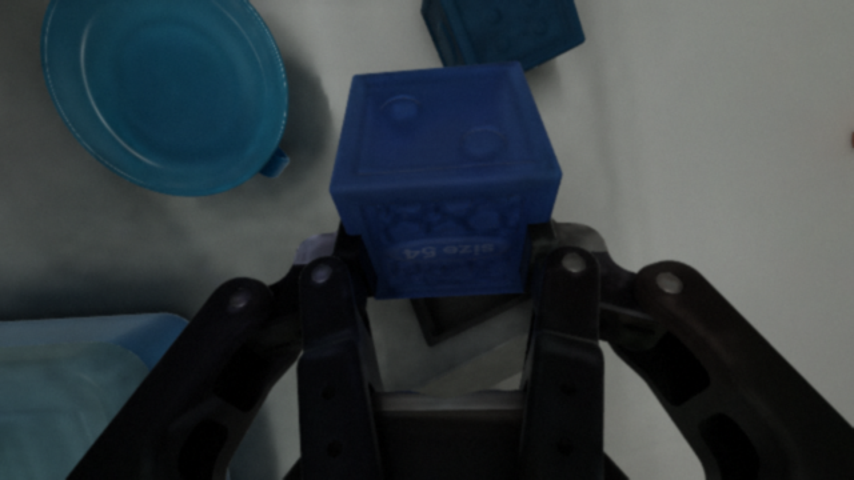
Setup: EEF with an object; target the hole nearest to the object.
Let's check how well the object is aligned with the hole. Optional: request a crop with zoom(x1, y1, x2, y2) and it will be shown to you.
zoom(290, 40, 700, 450)
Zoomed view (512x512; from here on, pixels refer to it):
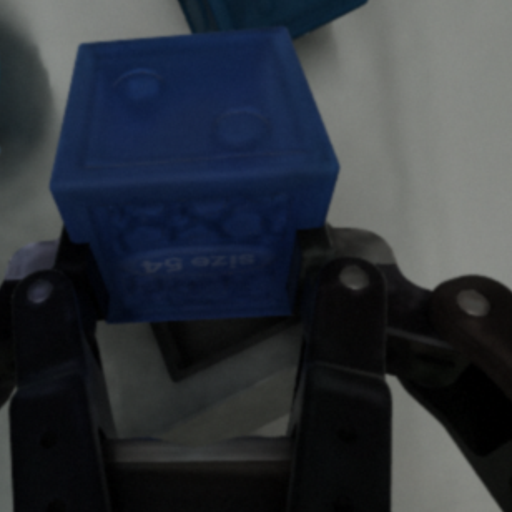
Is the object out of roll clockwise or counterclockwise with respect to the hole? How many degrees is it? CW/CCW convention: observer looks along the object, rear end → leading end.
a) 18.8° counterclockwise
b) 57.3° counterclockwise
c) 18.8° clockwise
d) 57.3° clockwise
c
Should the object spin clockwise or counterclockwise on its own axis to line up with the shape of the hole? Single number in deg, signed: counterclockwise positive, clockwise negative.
18.8
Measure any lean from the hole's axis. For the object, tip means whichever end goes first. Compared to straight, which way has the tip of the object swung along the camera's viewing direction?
Away from the camera
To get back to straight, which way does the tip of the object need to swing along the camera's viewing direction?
Toward the camera
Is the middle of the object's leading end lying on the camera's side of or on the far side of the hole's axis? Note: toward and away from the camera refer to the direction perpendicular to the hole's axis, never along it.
camera's side
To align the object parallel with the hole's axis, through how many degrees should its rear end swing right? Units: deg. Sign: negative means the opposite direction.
-13.3
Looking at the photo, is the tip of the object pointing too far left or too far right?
It's pointing too far left.
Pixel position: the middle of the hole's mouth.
(222, 268)
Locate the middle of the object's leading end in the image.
(195, 245)
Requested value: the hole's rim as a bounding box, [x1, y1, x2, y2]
[130, 186, 341, 373]
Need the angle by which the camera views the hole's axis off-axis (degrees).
37.3
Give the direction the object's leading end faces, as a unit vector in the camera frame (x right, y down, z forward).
[0.08, 0.62, 0.78]
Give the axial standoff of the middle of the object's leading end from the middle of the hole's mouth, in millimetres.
18.1
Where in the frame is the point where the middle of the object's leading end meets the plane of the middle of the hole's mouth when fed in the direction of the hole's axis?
(210, 277)
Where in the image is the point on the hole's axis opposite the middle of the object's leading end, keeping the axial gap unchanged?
(209, 236)
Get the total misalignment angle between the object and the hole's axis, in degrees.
13.9
